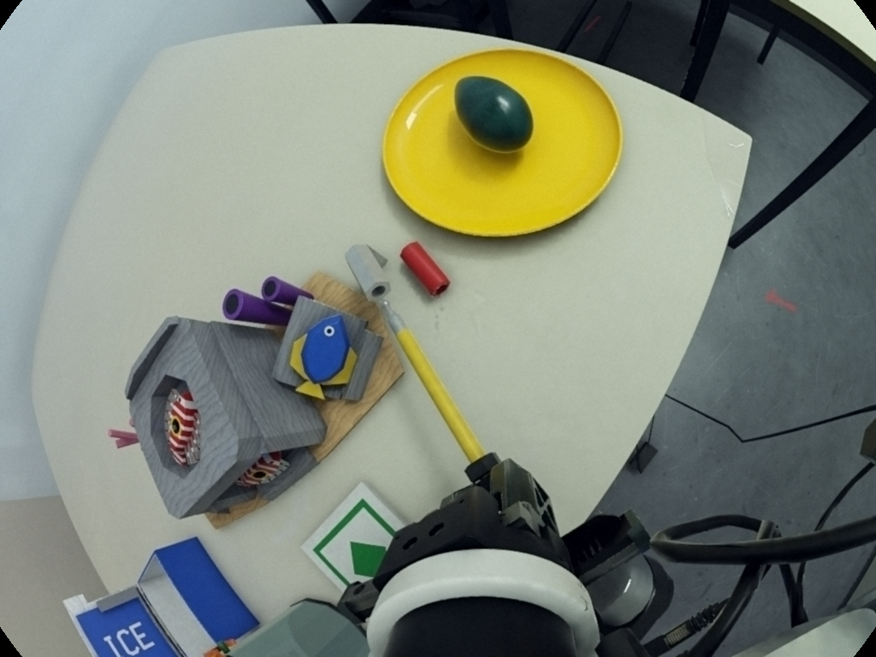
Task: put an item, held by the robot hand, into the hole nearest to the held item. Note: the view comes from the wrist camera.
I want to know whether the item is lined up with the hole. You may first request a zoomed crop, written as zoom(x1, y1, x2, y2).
zoom(330, 260, 430, 360)
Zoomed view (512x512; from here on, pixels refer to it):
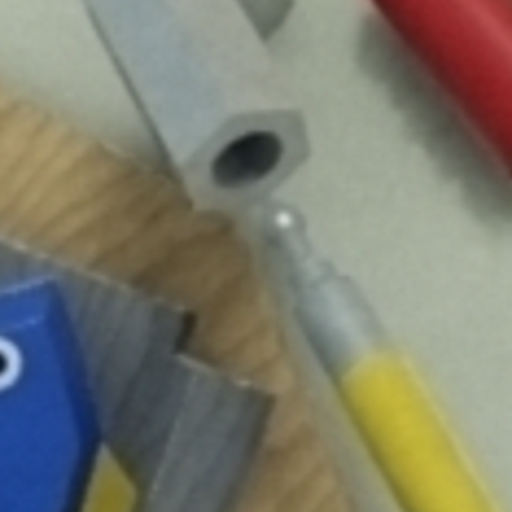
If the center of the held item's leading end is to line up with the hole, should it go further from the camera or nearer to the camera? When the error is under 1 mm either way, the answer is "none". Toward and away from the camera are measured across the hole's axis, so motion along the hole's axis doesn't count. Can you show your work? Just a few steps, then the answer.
Leading end at x=269, y=201, hole at x=247, y=160
Gap along the axis ≈ 9.2 mm
Pushed straight in, it lands at x=240, y=152
Its miss has a component of 9.8 px nearer to the camera
Scale that way ≈ 4.64 px/mm
Offset = 9.8 / 4.64 = 2.1 mm
Answer: Further
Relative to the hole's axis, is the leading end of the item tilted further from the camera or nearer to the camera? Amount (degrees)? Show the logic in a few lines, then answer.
If it were straight, the item would be seen about 54° from end-on
It's seen about 54° from end-on
Its rear end leans 54 - 54 = 0°
Answer: 0°
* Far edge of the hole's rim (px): x=259, y=180
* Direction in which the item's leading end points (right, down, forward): [-0.49, -0.74, 0.46]
